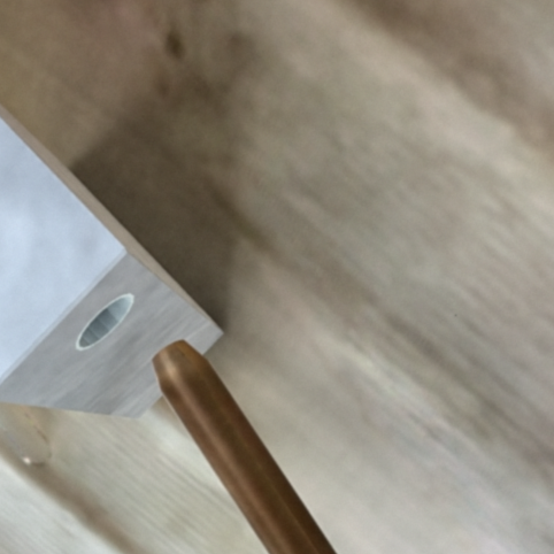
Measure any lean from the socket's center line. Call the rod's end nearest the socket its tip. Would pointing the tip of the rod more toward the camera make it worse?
No
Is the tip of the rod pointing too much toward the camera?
No
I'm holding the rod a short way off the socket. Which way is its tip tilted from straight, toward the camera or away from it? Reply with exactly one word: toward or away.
away
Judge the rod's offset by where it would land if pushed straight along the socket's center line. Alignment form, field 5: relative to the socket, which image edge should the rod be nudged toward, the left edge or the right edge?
Left edge
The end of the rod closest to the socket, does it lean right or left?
It leans right.
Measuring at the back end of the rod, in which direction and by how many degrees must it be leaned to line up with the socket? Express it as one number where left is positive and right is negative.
-10°
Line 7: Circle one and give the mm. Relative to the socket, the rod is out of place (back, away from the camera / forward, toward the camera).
Back, away from the camera, 1.8 mm
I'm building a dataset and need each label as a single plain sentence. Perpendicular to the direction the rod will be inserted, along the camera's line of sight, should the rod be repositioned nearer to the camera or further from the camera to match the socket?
It should be repositioned nearer to the camera.
